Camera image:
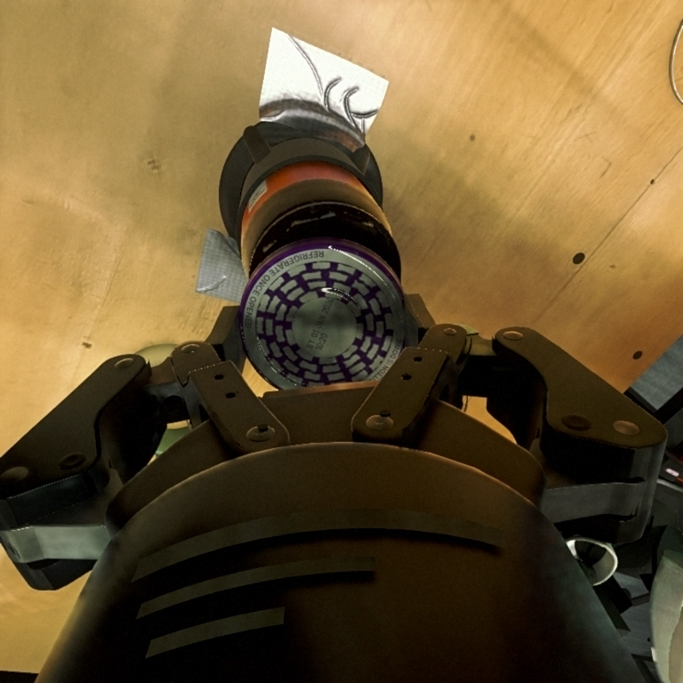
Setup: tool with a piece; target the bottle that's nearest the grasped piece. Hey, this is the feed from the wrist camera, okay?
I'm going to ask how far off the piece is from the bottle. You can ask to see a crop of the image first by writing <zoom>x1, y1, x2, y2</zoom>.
<zoom>160, 130, 440, 410</zoom>
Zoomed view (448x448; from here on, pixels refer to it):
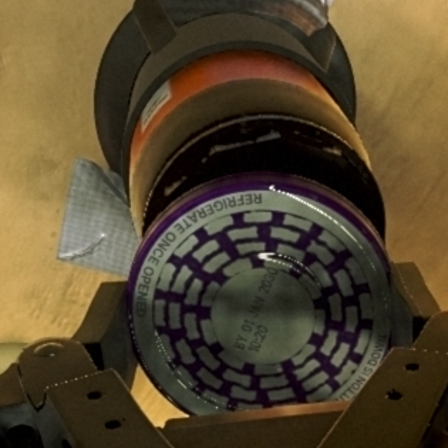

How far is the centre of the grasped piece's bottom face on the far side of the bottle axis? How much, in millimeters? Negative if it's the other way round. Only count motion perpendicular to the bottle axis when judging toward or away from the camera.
8.8

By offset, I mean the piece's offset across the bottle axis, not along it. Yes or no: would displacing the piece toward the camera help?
Yes

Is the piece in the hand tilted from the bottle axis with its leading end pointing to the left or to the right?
Right

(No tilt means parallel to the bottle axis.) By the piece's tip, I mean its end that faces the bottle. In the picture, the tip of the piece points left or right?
right

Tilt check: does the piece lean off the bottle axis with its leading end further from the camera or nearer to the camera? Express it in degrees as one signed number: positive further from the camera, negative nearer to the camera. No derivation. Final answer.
10

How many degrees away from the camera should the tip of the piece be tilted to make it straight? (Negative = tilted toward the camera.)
-10°
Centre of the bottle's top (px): (271, 256)
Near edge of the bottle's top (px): (239, 142)
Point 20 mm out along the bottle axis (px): (284, 293)
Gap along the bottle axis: 7.8 mm
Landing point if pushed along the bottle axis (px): (258, 291)
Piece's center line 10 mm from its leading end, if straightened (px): (268, 326)
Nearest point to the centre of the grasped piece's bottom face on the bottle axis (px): (276, 269)
